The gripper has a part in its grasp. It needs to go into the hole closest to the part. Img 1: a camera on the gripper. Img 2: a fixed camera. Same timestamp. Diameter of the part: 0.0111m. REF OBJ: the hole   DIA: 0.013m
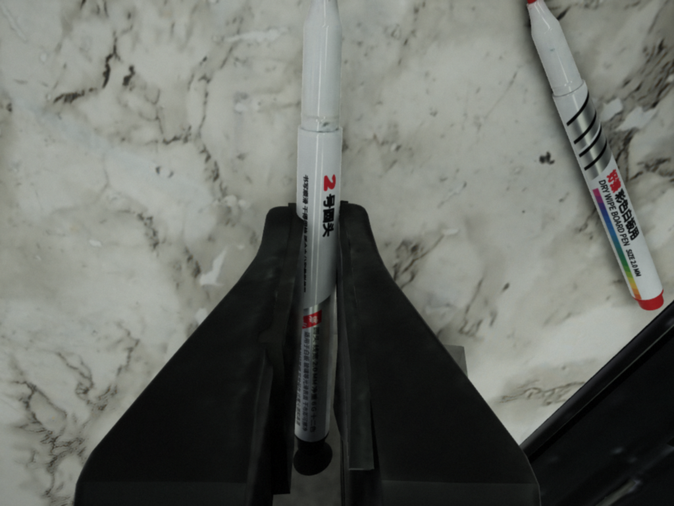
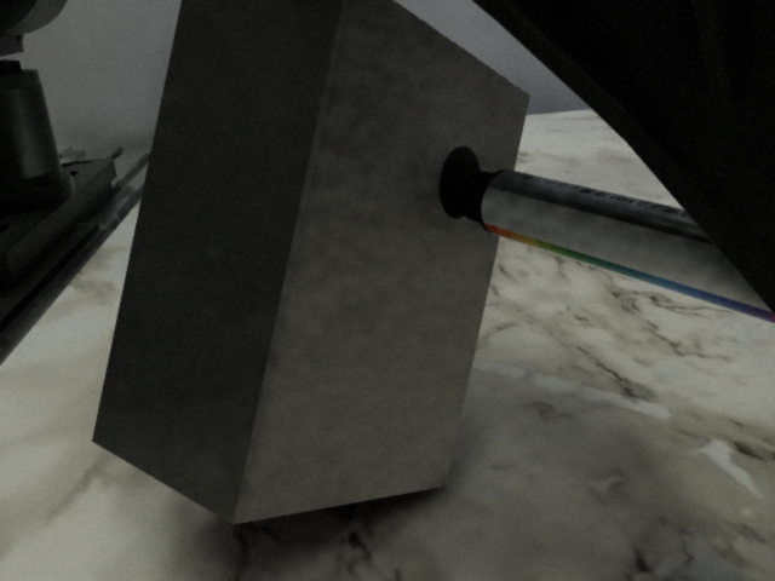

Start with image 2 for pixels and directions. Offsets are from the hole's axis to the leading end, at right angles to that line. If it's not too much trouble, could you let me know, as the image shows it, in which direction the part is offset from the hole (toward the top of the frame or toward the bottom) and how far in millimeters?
Toward the bottom of the frame, 1.9 mm
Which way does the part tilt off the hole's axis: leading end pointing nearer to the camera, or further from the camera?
Further
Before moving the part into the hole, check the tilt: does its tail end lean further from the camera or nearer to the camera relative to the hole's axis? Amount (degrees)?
15° nearer
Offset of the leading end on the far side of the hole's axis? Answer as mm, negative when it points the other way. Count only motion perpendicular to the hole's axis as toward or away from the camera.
0.3
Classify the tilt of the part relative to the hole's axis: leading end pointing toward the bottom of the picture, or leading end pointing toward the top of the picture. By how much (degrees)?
6° up
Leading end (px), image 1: [310, 445]
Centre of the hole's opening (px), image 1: [312, 457]
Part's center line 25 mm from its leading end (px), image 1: [312, 384]
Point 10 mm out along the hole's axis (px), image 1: [304, 436]
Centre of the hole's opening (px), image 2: [460, 182]
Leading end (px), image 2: [476, 195]
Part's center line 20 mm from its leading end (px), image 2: [560, 218]
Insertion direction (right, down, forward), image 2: [-0.77, -0.18, 0.62]
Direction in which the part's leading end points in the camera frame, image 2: [-0.56, -0.28, 0.78]
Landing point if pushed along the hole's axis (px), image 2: [460, 193]
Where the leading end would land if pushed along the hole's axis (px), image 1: [313, 452]
